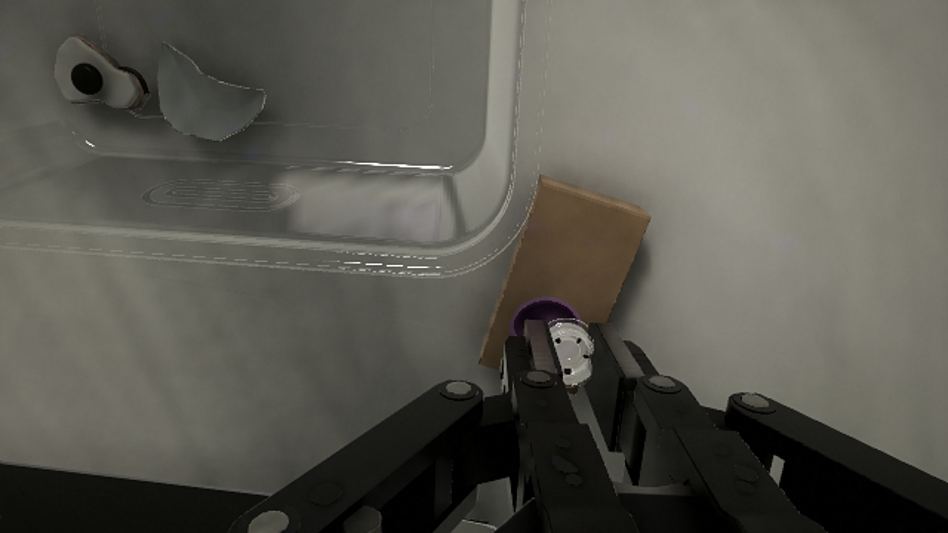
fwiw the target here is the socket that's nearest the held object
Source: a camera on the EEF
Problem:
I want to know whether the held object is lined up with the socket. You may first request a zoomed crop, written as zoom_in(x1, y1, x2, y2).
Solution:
zoom_in(470, 220, 660, 410)
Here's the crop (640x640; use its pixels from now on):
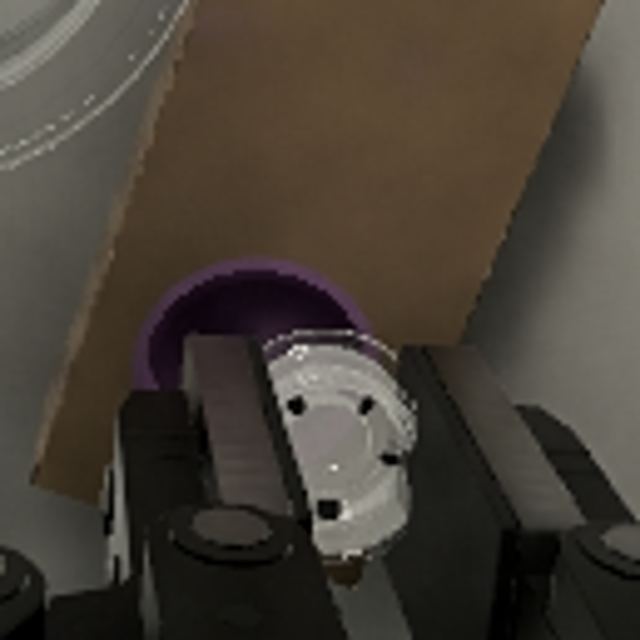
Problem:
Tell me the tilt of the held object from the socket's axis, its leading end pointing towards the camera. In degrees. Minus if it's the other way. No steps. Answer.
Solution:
-6
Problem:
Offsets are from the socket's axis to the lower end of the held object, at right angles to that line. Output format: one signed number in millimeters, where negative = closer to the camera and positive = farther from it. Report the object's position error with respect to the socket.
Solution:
5.0
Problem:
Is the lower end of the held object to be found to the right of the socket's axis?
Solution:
yes
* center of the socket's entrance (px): (255, 374)
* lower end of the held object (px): (322, 423)
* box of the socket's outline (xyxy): [144, 270, 367, 474]
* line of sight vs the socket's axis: 25 degrees
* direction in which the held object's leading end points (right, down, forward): [0.09, -0.19, 0.98]
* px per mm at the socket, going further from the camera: 9.6
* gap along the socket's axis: 1.8 mm
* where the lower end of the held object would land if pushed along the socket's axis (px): (321, 414)
